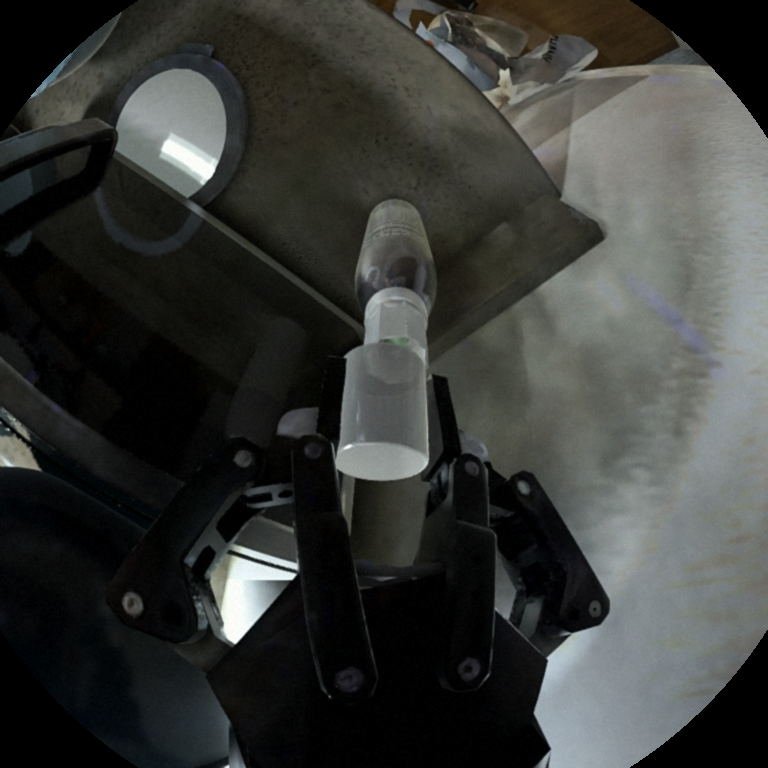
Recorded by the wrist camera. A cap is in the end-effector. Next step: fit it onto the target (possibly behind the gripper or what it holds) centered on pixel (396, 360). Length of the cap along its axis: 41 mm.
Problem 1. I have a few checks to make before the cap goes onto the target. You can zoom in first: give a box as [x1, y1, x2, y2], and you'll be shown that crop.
[260, 250, 510, 500]
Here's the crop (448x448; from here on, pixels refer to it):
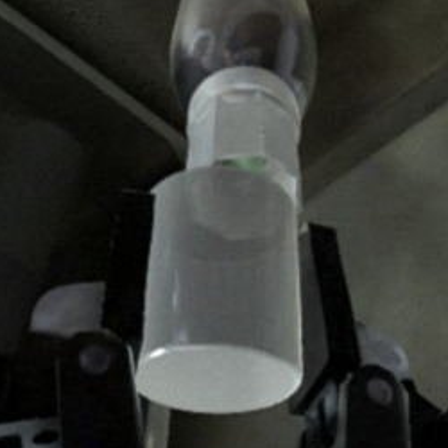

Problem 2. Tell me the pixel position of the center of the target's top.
(244, 198)

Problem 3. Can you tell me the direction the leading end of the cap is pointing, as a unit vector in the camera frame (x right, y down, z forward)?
[0.02, -0.79, 0.61]

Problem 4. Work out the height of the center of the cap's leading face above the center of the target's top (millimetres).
9 mm

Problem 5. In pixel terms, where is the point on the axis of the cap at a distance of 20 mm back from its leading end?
(217, 293)

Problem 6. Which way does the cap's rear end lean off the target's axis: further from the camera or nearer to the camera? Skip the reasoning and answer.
Further

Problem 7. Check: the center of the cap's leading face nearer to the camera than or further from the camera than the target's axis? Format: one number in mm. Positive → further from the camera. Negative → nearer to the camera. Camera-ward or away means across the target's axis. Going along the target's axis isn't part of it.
-1

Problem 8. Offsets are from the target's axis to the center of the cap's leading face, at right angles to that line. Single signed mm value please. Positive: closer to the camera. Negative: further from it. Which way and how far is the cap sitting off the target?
1

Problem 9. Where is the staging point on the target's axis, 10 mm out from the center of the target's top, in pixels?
(244, 226)

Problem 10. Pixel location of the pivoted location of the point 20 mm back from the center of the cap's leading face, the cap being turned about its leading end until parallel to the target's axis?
(216, 286)

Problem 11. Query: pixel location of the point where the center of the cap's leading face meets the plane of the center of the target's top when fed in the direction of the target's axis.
(220, 194)

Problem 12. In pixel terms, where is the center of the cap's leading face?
(219, 220)

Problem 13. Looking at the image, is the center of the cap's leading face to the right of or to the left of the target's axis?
Left

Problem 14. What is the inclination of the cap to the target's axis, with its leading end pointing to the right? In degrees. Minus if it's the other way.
0
